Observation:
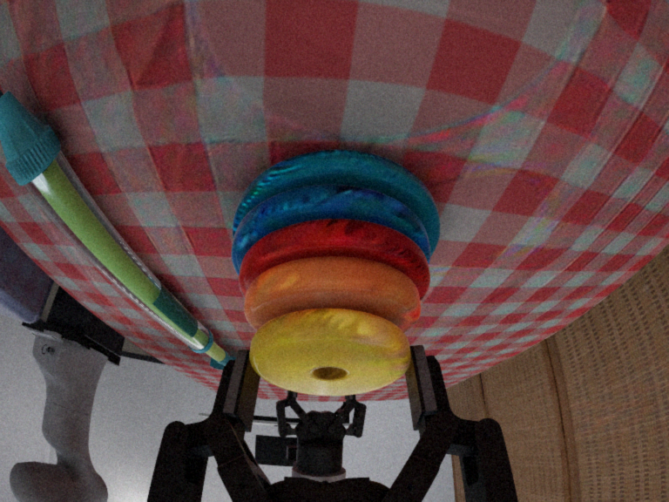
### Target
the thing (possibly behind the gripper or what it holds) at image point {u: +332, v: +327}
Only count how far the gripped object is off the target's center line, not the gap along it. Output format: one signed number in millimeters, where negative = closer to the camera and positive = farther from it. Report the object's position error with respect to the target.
6.0

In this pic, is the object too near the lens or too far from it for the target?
Too far

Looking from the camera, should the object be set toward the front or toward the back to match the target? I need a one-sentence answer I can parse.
It should be set toward the front.

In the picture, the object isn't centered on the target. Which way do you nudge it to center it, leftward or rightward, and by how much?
Rightward, 1.2 mm

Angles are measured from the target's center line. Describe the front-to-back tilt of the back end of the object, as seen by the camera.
Leaning toward the camera

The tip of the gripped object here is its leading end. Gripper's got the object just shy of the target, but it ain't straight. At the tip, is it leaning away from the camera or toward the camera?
Away

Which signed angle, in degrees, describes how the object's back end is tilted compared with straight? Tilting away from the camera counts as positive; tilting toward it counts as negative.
-10°
